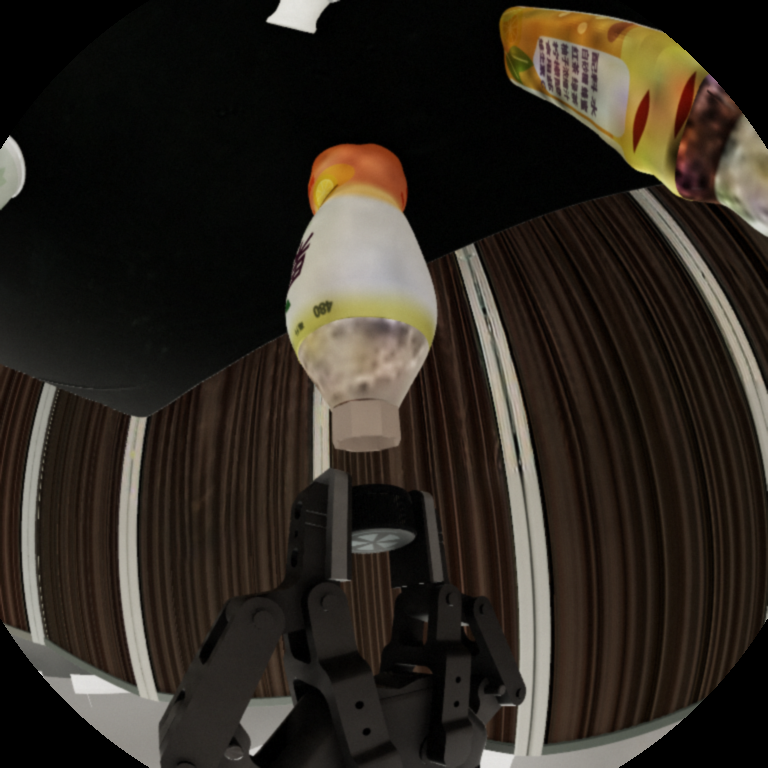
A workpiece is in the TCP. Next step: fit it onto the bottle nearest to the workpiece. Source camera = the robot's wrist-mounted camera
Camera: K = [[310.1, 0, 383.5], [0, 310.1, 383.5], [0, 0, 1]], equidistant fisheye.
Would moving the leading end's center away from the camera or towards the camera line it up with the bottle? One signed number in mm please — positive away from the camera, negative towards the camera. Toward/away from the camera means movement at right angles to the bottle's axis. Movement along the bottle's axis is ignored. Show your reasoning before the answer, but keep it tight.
Leading end at [369, 503], bottle at [366, 444]
Gap along the axis ≈ 20.9 mm
Pushed straight on, it lands at [366, 450]
Its miss has a component of 6.1 px away from the camera
Scale that way ≈ 0.59 px/mm
Offset = 6.1 / 0.59 = 10.3 mm
Answer: -10.3
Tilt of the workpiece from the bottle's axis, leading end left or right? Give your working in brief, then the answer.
Leading end at [369, 503]
10 mm back along its center line: [371, 527]
If it were straight, that would be at [370, 528]
The difference has a component of 0.9 px right
At about 2.71 px/mm, that's 0.9 / 2.71 = 0.3 mm
Its back end leans asin(0.3 / 10) = 2° that way, so its leading end points left
Answer: left
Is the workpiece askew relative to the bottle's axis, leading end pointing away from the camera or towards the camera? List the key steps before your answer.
If it were straight, the workpiece would be seen about 87° from end-on
It's seen about 65° from end-on
Its back end leans 87 - 65 = 22° towards the camera, so its leading end points away from the camera
Answer: away
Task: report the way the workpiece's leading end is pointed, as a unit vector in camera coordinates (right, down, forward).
[-0.12, -0.68, 0.73]
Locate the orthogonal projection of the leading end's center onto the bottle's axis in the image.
[370, 501]
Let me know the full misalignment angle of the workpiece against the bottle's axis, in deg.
22 degrees
